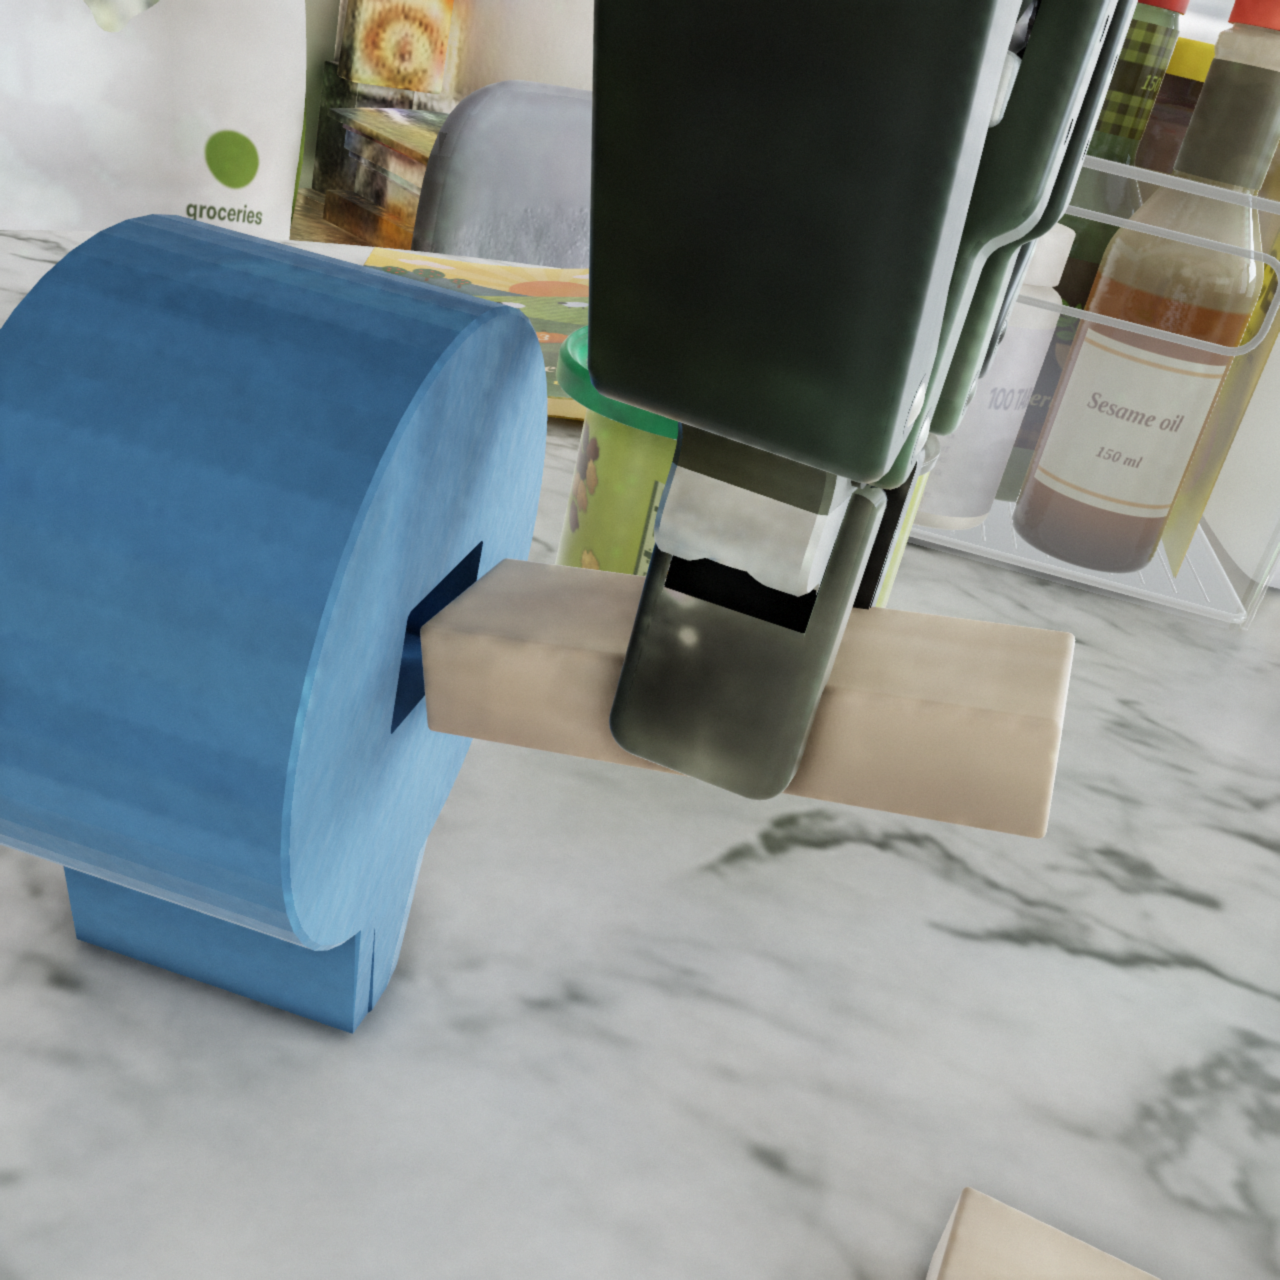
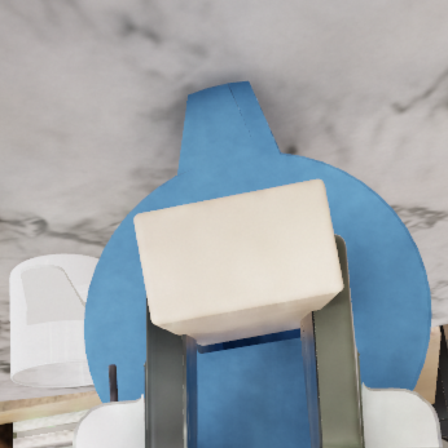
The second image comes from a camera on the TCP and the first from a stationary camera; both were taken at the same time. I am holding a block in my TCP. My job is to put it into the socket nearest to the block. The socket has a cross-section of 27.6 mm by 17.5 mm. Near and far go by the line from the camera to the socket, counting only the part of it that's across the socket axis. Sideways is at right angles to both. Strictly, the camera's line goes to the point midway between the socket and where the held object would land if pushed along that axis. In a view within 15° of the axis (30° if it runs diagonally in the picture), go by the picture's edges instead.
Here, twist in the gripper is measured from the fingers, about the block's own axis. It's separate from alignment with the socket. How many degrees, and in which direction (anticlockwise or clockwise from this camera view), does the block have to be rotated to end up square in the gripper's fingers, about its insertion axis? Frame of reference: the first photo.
8°, clockwise

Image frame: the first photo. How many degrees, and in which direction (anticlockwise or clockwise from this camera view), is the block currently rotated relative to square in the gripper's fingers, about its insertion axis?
8°, anticlockwise

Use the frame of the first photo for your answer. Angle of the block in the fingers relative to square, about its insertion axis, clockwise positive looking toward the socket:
-8°

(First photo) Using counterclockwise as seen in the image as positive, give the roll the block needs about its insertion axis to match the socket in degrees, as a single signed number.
-2

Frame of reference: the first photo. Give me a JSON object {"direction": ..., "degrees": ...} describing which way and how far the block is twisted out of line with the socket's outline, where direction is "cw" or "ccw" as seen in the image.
{"direction": "ccw", "degrees": 2}

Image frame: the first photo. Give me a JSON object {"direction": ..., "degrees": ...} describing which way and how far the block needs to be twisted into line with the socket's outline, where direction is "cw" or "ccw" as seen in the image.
{"direction": "cw", "degrees": 2}

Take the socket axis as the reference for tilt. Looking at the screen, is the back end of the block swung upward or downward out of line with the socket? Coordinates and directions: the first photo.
upward

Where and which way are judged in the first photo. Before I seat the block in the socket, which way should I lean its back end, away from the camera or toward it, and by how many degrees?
Away from the camera, by 12 degrees.

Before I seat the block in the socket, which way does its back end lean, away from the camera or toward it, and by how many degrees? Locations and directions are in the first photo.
Toward the camera, by 12 degrees.

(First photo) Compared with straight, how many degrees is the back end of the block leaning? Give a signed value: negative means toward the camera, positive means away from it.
-12°
